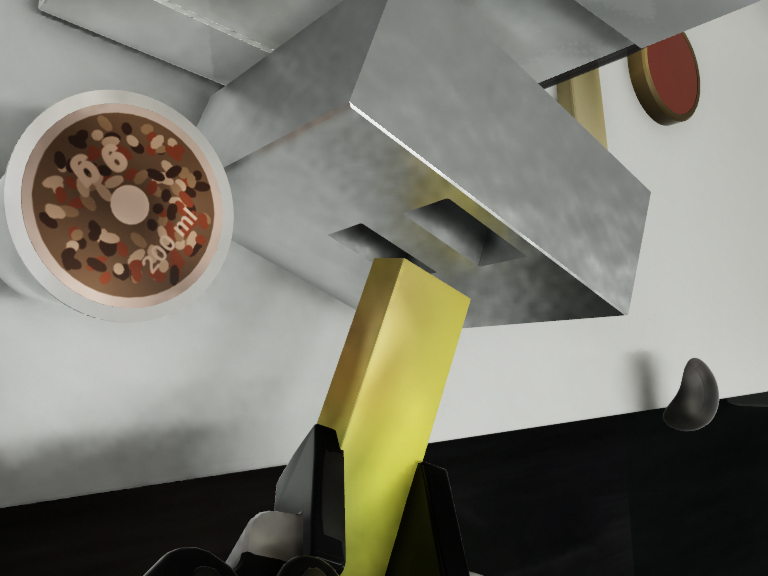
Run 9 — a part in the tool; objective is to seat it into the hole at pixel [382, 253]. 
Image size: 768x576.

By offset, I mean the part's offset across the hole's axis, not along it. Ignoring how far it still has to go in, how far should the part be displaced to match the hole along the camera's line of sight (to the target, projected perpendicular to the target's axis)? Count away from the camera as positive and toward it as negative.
+5.0 mm
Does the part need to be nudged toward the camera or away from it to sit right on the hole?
Away from it
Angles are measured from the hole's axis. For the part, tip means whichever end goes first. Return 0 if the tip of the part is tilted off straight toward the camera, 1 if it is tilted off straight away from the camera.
0
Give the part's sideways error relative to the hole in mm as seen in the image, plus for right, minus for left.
+11.9 mm
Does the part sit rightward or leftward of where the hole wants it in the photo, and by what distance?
Rightward, 11.9 mm
